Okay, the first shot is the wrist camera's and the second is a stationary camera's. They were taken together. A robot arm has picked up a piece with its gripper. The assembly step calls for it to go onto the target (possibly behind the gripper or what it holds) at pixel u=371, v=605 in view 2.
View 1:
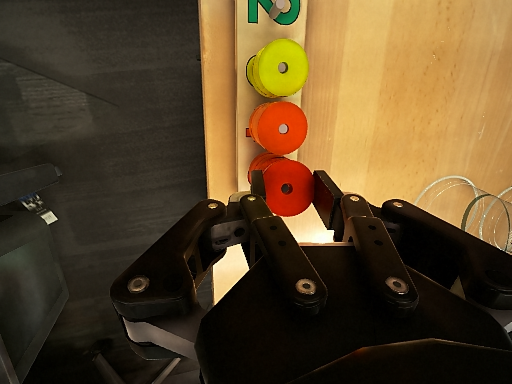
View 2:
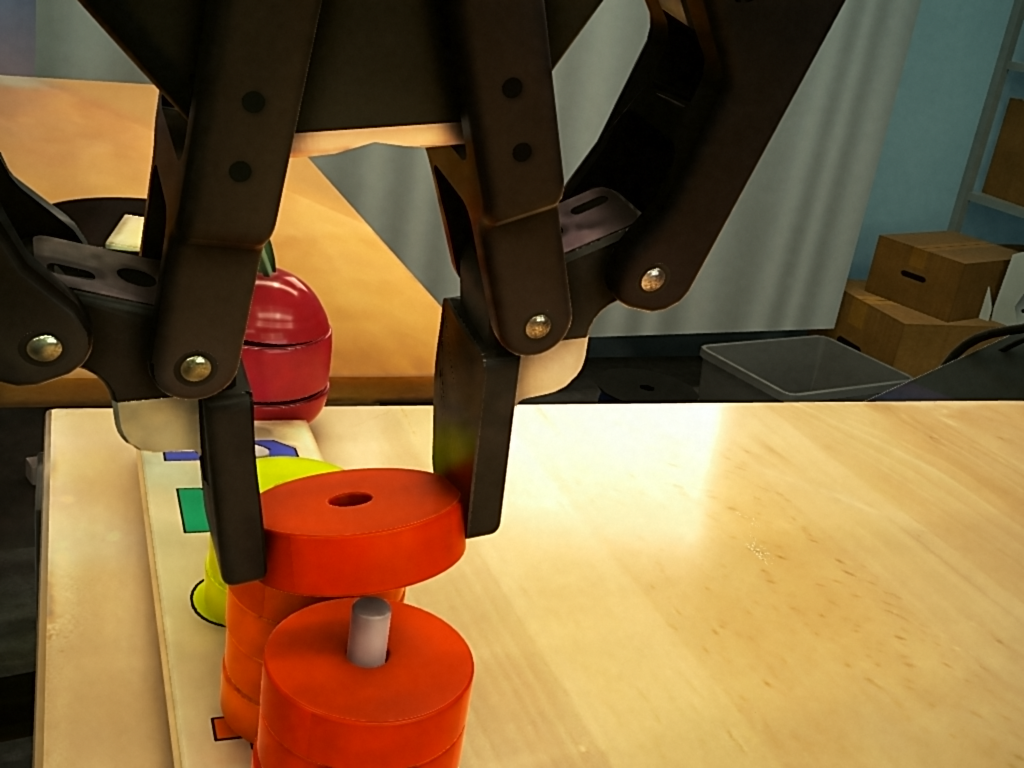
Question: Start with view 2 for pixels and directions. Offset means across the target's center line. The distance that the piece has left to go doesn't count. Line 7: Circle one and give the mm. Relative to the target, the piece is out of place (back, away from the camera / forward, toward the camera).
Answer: Back, away from the camera, 2.5 mm

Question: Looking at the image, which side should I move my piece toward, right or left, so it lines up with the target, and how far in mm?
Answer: Right, 3.2 mm

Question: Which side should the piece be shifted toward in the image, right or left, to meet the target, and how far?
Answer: Right, 3.2 mm

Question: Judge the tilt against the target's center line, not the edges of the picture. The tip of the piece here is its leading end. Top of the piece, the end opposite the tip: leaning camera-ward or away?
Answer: Away

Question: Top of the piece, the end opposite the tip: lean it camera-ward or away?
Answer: Camera-ward

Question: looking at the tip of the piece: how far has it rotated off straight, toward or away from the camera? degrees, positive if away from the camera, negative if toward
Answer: -10°

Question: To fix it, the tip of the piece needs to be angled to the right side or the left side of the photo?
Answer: It needs to be angled to the left side.

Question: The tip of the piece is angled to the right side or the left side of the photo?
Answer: It is angled to the right side.
